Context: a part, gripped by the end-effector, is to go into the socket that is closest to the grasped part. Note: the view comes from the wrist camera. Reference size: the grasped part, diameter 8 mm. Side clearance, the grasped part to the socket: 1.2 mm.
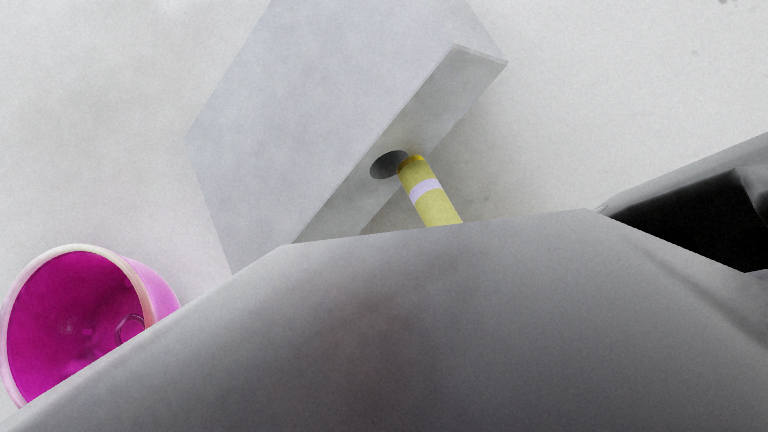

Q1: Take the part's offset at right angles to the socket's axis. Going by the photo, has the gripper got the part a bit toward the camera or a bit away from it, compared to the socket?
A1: A bit away from the camera, 3.5 mm.

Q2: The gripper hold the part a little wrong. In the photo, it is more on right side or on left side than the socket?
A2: Right side
